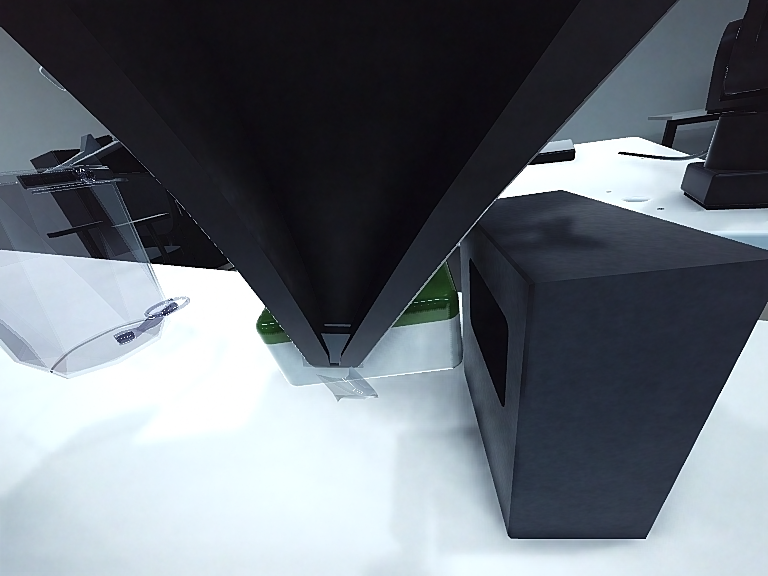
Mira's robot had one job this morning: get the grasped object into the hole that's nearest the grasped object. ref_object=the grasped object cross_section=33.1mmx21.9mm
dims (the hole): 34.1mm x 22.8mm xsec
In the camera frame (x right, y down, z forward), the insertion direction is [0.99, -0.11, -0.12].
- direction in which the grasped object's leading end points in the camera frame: [0.98, -0.16, -0.13]
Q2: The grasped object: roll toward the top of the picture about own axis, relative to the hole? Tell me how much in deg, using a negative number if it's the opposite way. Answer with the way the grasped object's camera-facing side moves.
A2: -8
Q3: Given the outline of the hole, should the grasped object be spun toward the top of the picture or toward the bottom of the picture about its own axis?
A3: up
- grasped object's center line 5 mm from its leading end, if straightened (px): (430, 294)
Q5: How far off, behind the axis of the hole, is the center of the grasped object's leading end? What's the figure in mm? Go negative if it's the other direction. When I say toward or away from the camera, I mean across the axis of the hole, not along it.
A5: 1.1
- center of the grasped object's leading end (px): (450, 292)
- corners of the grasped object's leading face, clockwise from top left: (437, 228), (460, 296), (465, 369), (444, 289)
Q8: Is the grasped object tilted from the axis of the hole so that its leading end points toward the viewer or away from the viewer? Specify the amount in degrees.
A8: 1° toward
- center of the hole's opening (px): (484, 323)
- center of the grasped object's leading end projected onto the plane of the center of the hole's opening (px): (478, 289)
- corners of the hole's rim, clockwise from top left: (469, 255), (509, 323), (504, 413), (470, 322)
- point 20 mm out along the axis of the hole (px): (403, 330)
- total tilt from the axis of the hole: 3°
